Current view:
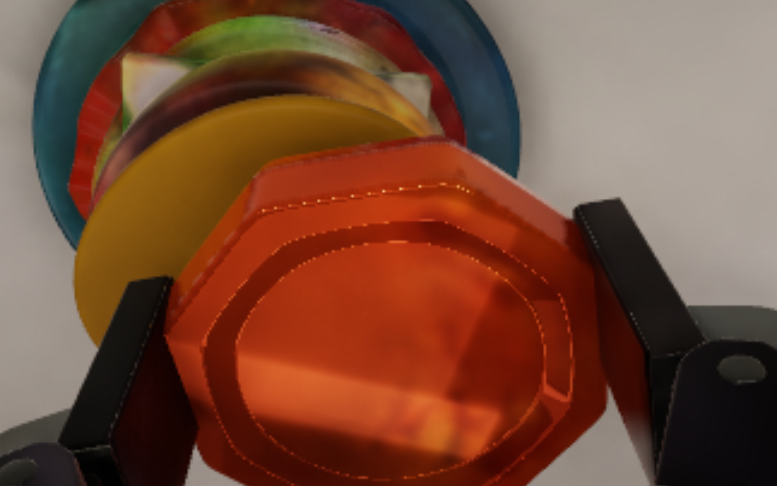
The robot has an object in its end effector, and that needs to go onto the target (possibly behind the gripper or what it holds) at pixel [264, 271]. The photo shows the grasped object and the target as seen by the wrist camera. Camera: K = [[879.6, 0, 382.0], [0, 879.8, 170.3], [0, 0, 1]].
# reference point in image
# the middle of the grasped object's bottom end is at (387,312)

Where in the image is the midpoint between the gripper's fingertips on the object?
(383,282)

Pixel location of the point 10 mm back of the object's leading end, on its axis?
(390,354)

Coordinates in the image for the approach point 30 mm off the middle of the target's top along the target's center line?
(246,396)

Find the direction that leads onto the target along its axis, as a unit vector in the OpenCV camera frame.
[-0.03, -0.49, 0.87]

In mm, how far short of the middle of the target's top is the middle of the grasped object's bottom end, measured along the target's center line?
12.7 mm

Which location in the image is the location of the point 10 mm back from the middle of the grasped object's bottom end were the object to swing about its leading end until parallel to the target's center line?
(390,355)

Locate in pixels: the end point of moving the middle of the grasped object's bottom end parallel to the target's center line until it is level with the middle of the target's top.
(384,266)

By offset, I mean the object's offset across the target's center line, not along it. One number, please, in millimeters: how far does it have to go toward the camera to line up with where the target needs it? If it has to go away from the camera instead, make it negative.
-2.1 mm

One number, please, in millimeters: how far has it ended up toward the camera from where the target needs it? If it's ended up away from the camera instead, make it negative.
+2.1 mm

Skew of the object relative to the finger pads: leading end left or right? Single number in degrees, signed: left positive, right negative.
0
